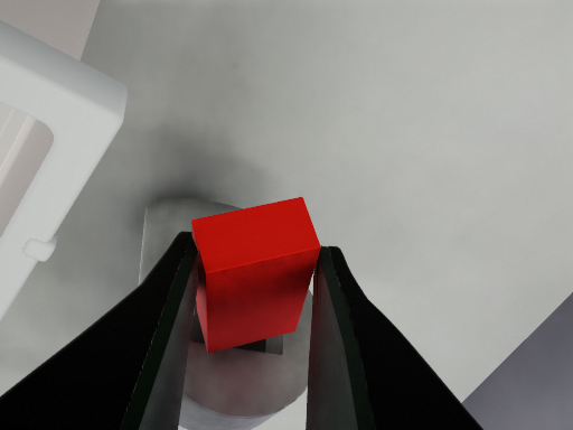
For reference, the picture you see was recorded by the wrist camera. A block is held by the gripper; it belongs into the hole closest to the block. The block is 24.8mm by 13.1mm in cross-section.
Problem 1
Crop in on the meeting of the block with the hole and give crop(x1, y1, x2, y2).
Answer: crop(120, 100, 450, 430)
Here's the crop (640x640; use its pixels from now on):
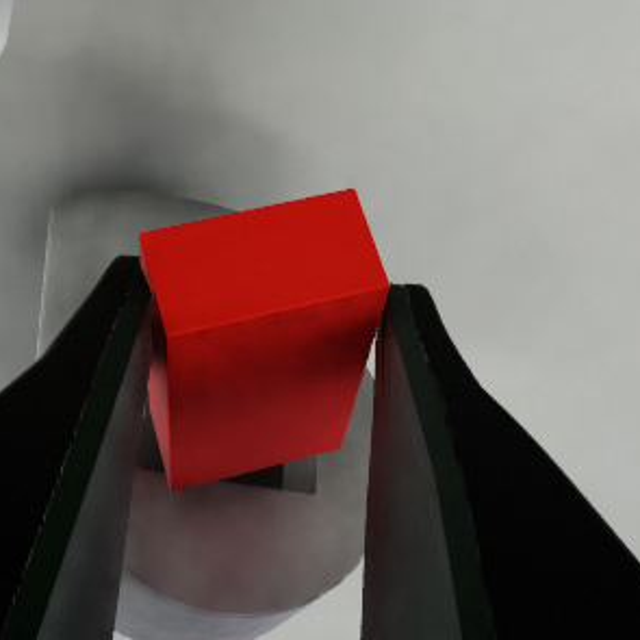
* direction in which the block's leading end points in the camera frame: [-0.09, 0.50, 0.86]
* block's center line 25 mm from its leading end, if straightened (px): (305,359)
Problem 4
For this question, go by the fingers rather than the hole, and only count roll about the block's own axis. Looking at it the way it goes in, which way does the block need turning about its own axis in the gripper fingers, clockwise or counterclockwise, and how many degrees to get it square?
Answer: 20° clockwise
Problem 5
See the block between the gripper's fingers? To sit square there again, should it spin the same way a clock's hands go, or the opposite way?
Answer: It should spin the same way as a clock's hands, by 20°.
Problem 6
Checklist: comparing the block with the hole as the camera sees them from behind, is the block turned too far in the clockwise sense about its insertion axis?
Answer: No
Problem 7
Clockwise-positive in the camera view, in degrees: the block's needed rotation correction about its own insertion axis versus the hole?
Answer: 18°
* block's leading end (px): (245,428)
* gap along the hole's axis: 4.5 mm
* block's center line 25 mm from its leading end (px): (253,355)
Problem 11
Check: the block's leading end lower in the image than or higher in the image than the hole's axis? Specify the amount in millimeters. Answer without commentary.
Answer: 0.6 mm lower
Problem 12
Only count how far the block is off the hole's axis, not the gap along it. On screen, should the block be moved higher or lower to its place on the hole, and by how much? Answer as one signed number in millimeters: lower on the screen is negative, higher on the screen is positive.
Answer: +0.6 mm
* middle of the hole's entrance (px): (232,434)
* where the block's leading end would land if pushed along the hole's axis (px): (236,438)
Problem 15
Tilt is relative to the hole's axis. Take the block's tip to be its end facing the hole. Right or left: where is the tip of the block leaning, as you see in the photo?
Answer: right
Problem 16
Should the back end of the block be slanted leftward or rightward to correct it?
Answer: It should be slanted rightward.
